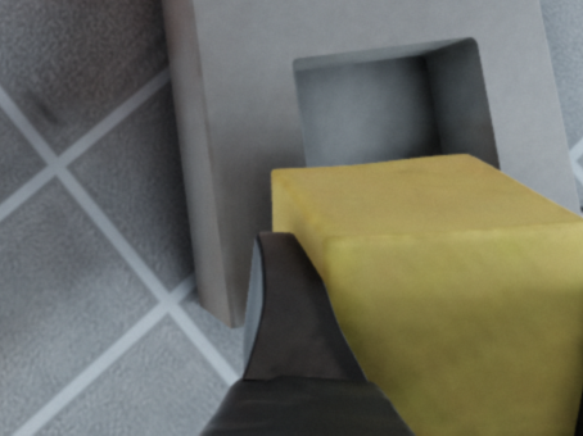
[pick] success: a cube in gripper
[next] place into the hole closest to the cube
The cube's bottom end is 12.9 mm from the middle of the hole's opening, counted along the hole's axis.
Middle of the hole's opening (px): [401, 146]
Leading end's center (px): [370, 258]
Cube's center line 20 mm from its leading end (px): [412, 307]
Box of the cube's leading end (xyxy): [268, 153, 470, 360]
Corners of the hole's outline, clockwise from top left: [289, 55], [476, 36], [513, 237], [320, 264]
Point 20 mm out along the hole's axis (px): [454, 139]
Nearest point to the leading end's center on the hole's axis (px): [434, 141]
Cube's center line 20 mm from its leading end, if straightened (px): [427, 269]
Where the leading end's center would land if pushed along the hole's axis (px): [342, 252]
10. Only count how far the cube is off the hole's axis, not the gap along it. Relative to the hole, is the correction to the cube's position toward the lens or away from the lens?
Away from the lens
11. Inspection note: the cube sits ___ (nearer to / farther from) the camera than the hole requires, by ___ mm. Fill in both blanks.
Nearer to, 12.4 mm
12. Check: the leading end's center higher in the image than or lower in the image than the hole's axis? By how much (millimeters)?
20.3 mm lower
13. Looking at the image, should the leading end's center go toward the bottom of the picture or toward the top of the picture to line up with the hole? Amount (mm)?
20.3 mm up
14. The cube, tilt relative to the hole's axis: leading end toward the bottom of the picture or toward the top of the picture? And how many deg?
15.9° up
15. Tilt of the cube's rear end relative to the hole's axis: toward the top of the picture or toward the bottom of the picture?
Down
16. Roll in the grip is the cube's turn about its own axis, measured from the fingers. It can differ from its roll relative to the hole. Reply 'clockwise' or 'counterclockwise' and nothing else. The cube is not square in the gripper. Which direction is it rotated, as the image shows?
counterclockwise
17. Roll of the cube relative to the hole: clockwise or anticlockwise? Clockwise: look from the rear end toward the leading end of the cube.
Clockwise
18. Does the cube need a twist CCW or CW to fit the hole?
It needs a 2.9° twist CCW.
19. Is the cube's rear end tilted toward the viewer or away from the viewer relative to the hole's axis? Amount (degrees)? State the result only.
6.4° toward
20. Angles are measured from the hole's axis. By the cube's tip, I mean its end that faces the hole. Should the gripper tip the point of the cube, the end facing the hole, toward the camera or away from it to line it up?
Toward the camera
